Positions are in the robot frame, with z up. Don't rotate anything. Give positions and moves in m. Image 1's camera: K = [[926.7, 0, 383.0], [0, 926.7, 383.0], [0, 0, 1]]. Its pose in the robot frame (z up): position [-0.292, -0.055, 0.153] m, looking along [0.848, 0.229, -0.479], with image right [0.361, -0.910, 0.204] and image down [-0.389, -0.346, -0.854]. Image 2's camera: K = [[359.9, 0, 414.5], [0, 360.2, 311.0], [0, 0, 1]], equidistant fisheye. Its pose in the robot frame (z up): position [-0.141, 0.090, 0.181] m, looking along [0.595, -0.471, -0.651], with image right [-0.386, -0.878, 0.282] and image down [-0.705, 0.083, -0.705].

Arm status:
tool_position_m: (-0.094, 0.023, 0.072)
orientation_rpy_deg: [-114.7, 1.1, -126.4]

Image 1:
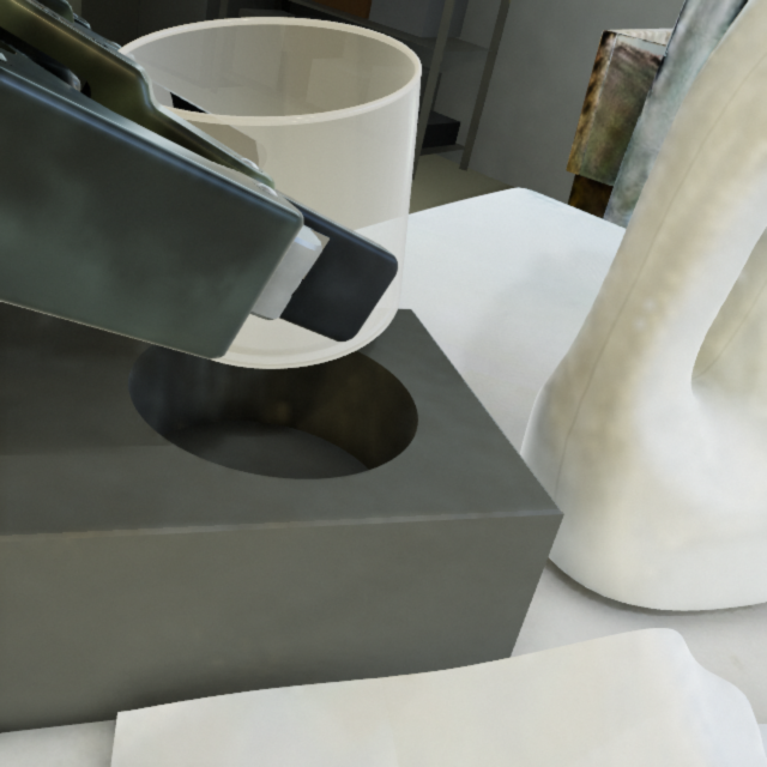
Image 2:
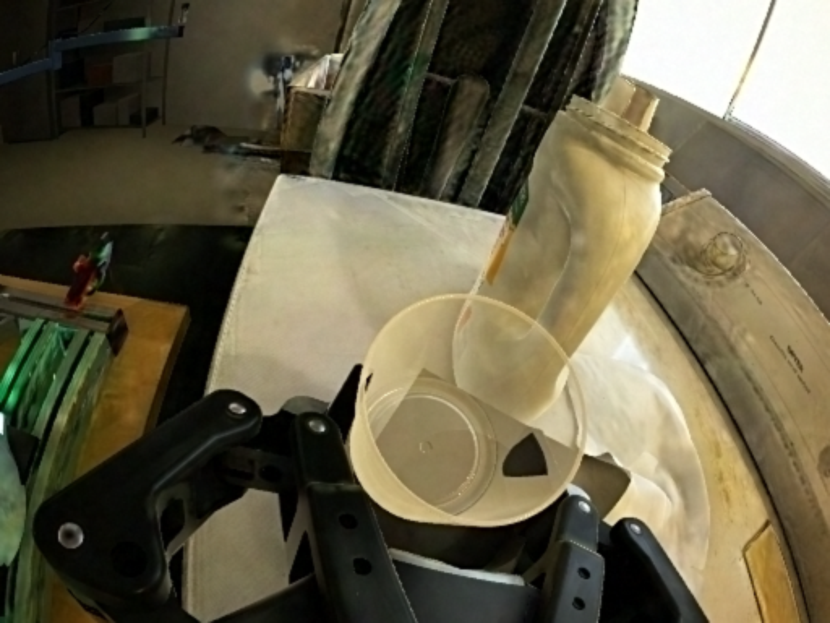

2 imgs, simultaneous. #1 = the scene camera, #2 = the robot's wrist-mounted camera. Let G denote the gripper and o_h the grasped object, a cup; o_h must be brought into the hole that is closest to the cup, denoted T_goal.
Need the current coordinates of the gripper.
(-0.094, 0.023, 0.072)
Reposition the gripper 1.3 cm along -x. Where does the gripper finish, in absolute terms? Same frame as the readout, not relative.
(-0.107, 0.023, 0.072)
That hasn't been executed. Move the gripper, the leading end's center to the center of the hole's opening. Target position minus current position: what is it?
(-0.025, -0.014, -0.008)
